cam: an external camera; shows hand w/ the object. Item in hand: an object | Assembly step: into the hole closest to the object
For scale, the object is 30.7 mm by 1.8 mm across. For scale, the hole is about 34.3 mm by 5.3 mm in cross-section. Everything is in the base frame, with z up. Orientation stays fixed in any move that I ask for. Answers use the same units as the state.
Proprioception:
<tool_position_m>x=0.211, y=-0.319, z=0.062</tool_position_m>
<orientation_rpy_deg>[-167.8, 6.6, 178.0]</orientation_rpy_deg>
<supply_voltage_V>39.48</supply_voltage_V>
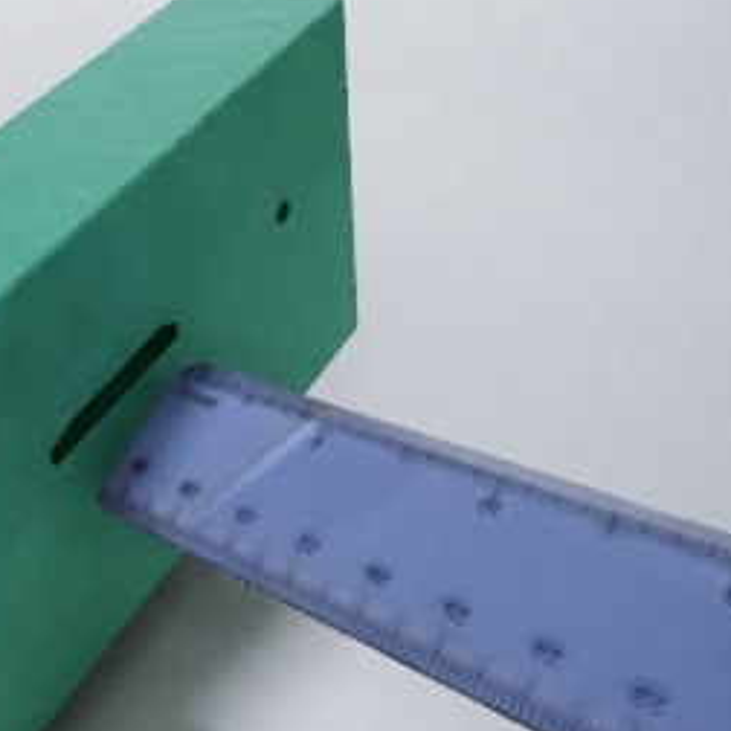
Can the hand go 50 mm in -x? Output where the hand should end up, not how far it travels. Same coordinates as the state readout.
x=0.161, y=-0.319, z=0.062
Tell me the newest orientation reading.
[-167.8, 6.6, 178.0]
